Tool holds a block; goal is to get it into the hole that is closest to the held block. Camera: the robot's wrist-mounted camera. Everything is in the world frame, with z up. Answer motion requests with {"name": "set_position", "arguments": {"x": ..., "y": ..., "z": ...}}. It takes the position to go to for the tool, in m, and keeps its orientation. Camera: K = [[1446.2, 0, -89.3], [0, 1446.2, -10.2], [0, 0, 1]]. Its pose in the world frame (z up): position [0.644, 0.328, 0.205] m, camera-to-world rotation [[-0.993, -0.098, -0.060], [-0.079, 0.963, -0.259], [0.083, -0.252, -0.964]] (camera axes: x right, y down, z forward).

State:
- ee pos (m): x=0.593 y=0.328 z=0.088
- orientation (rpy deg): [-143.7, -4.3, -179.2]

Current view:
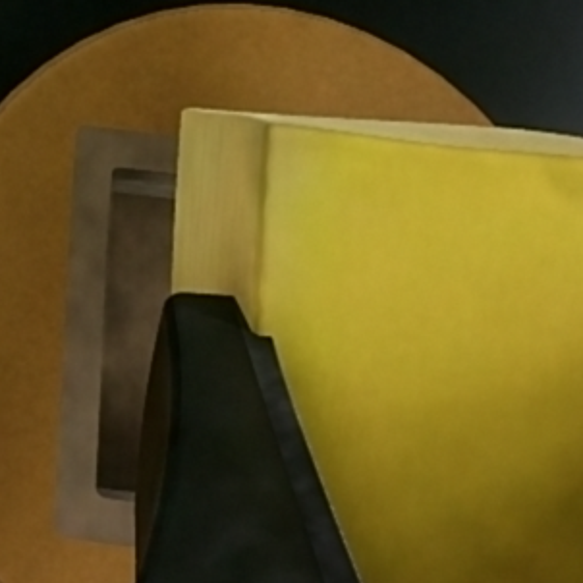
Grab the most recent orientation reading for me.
[-143.7, -4.3, -179.2]

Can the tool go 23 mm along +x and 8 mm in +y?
{"name": "set_position", "arguments": {"x": 0.616, "y": 0.336, "z": 0.088}}

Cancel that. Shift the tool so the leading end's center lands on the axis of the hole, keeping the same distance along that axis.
{"name": "set_position", "arguments": {"x": 0.592, "y": 0.332, "z": 0.088}}
